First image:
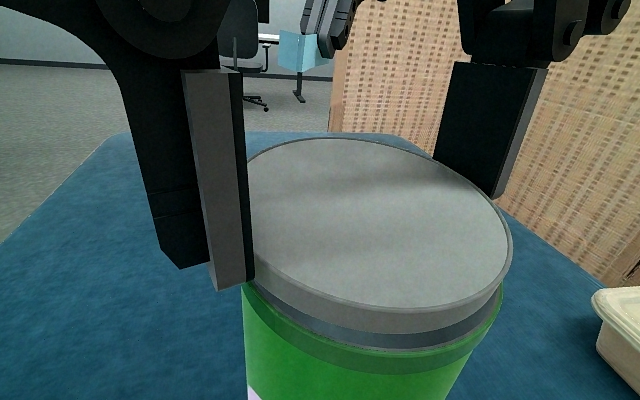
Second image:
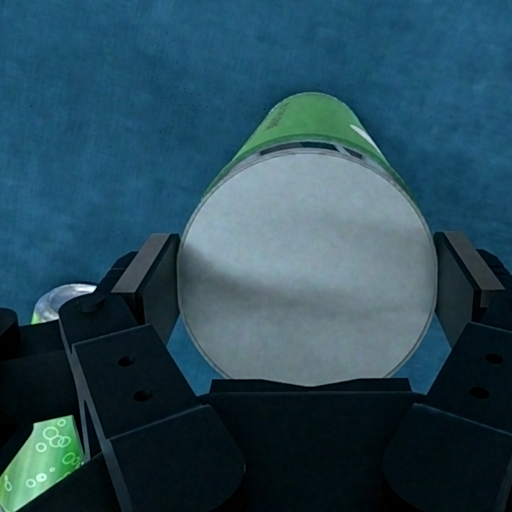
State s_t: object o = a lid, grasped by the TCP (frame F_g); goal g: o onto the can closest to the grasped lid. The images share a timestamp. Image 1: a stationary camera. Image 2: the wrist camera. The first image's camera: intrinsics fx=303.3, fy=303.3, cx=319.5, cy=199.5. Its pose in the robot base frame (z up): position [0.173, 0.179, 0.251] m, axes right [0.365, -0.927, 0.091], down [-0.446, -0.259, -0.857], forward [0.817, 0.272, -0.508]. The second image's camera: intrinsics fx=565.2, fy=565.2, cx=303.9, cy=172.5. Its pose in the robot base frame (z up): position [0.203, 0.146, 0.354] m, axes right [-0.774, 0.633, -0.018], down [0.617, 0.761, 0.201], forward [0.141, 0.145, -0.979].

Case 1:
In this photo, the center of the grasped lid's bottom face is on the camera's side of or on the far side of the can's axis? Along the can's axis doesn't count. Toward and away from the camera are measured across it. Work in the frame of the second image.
Far side
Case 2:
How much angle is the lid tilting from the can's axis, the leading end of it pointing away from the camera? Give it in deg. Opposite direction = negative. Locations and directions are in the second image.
5
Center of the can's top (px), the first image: x=366, y=236
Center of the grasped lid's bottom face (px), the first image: x=361, y=213
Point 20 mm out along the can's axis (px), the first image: x=380, y=168
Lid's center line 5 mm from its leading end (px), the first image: x=365, y=198
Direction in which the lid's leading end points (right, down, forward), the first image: [-0.11, 0.81, 0.57]
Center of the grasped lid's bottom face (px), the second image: x=306, y=273
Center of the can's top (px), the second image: x=307, y=254
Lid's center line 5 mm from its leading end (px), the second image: x=307, y=279
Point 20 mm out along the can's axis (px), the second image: x=306, y=282
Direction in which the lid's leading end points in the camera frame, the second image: [0.00, -0.12, 0.99]
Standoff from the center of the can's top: 5.1 mm
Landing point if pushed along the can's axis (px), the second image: x=307, y=267
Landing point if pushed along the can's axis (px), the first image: x=358, y=228
